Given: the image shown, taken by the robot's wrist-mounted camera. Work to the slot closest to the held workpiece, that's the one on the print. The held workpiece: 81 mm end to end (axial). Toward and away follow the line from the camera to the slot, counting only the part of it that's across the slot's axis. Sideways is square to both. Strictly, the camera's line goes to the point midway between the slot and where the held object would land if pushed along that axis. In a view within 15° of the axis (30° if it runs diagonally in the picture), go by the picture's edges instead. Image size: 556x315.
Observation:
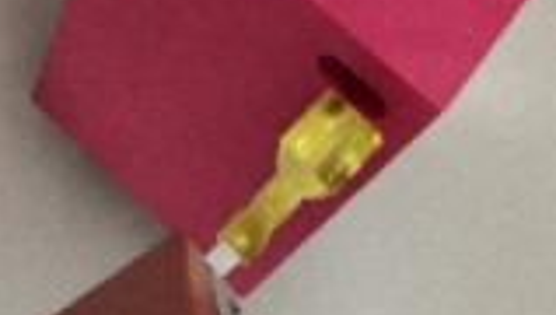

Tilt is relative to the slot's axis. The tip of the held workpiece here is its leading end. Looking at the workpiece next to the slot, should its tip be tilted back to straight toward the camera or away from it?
Its tip should be tilted back away from the camera.
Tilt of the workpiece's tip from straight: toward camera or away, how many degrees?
Toward, 10.4°
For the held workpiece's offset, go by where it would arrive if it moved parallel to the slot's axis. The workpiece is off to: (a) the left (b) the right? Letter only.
b
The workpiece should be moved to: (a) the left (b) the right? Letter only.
a
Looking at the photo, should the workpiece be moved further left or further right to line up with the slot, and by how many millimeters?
Further left, 2.0 mm
